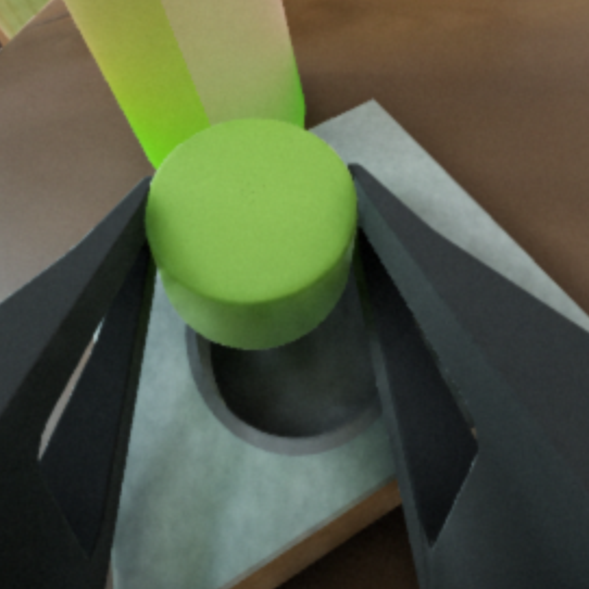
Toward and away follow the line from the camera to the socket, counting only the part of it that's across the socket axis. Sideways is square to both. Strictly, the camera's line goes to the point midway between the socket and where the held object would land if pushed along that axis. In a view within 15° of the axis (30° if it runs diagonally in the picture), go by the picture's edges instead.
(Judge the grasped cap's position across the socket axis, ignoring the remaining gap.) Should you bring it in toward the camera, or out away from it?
In toward the camera
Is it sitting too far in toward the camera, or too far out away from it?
Too far out away from it
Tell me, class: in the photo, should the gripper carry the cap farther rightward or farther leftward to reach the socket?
It should carry it farther rightward.
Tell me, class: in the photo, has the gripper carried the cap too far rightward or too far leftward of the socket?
It has carried it too far leftward.
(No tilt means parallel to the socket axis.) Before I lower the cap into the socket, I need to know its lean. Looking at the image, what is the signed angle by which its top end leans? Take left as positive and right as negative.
-10°
